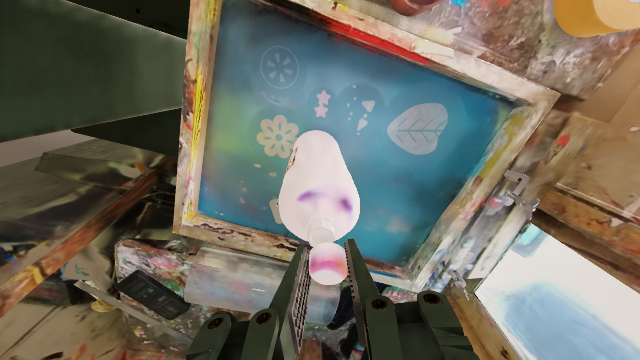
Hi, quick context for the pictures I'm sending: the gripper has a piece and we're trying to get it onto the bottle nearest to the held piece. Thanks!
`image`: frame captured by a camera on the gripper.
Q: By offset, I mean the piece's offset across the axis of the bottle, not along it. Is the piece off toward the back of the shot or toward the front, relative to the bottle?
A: Toward the back

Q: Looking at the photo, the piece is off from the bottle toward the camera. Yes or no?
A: No

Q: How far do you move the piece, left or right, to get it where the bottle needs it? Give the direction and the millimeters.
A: 4 mm left
